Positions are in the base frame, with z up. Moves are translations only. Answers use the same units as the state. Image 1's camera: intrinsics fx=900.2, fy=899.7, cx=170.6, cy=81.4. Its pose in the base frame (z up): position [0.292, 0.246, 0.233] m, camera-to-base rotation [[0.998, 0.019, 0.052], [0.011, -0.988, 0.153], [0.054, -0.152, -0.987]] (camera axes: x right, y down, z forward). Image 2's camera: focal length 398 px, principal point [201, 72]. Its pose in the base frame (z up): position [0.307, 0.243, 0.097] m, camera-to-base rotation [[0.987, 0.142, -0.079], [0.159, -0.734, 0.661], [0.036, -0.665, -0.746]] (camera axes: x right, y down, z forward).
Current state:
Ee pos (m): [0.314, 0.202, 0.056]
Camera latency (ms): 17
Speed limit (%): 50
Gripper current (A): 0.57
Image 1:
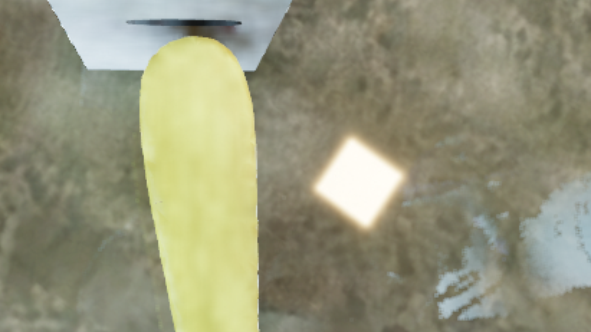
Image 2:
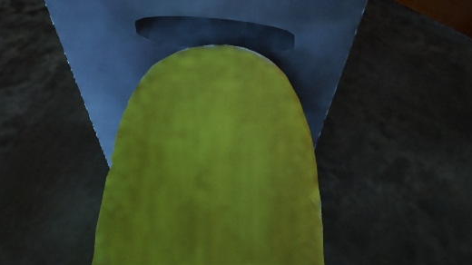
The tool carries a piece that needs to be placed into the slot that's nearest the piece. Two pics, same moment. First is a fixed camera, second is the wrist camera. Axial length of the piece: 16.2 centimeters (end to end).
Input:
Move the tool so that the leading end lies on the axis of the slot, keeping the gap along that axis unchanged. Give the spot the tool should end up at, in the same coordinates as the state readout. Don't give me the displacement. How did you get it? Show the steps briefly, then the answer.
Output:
Now at [0.314, 0.202, 0.056]
Move by [-0.001, 0.000, 0.000]
x: 0.314 - 0.001 = 0.313
y: 0.202 + 0.000 = 0.202
z: 0.056 + 0.000 = 0.056
Final answer: [0.313, 0.202, 0.056]
